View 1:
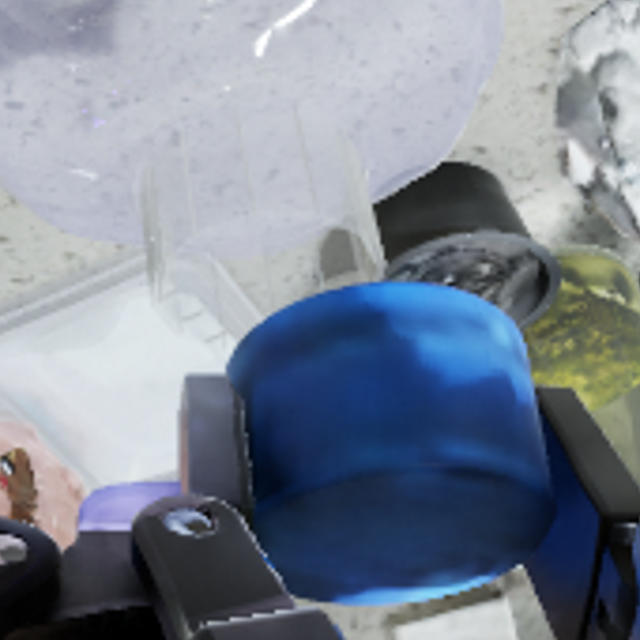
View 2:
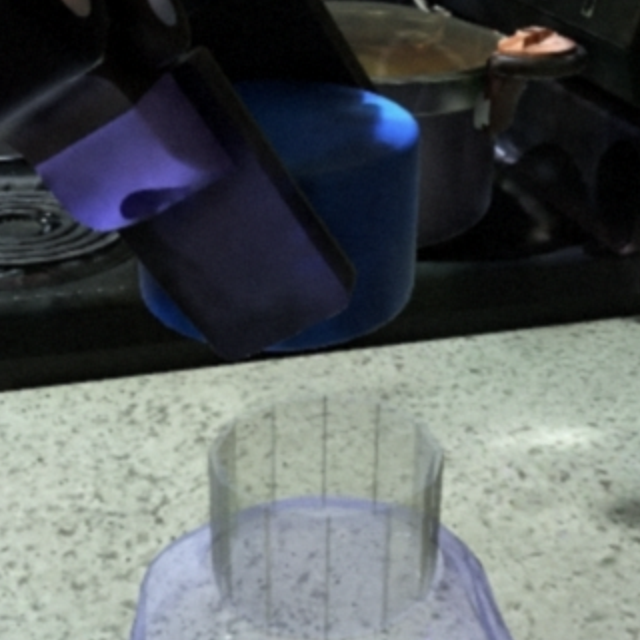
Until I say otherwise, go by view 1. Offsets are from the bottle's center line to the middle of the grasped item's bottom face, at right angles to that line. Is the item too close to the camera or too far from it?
Too close

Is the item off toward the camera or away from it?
toward

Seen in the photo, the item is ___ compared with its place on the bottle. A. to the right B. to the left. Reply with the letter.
A

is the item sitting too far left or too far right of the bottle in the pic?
too far right

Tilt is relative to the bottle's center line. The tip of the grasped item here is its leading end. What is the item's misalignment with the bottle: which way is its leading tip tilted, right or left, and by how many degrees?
Right, 4.2 degrees

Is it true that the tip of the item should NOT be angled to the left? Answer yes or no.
no
